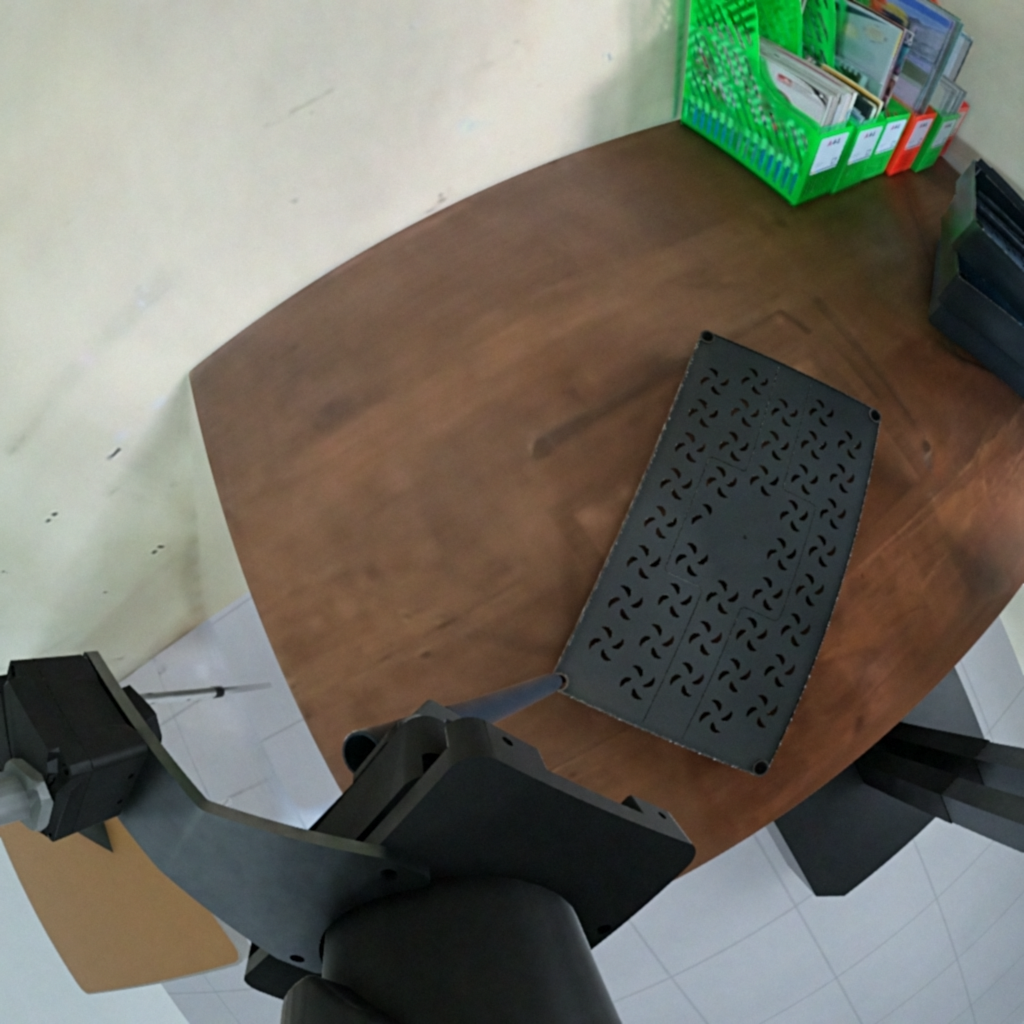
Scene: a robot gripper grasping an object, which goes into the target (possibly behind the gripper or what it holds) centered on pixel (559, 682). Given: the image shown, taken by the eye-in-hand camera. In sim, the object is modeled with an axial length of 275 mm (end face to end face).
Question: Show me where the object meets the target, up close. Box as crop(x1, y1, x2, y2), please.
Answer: crop(500, 620, 600, 720)
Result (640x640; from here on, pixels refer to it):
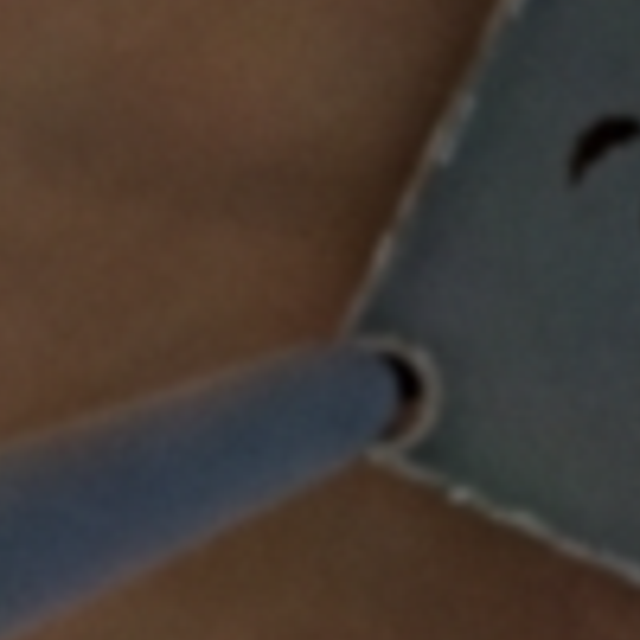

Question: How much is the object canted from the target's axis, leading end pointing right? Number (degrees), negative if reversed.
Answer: 9

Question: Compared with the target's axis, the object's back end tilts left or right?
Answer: left

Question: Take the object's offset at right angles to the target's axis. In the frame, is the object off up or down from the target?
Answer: up

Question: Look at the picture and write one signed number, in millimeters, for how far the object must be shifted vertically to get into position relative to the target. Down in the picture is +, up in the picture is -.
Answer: +3.4 mm

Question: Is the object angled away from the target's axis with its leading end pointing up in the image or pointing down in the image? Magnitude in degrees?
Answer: 0°

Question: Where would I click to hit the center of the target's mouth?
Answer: (378, 396)

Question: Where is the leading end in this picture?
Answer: (349, 393)

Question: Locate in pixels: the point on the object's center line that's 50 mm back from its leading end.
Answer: (256, 433)

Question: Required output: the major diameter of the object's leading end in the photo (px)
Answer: 98 px

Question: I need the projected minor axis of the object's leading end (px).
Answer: 95 px

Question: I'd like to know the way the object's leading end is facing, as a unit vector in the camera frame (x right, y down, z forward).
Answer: [0.29, 0.23, 0.93]

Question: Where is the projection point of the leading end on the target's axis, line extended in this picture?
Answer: (365, 419)

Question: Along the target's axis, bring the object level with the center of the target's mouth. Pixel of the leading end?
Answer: (362, 372)

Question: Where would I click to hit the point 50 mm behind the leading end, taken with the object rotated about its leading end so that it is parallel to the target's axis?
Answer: (323, 432)

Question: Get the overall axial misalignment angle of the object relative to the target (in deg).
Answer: 9°
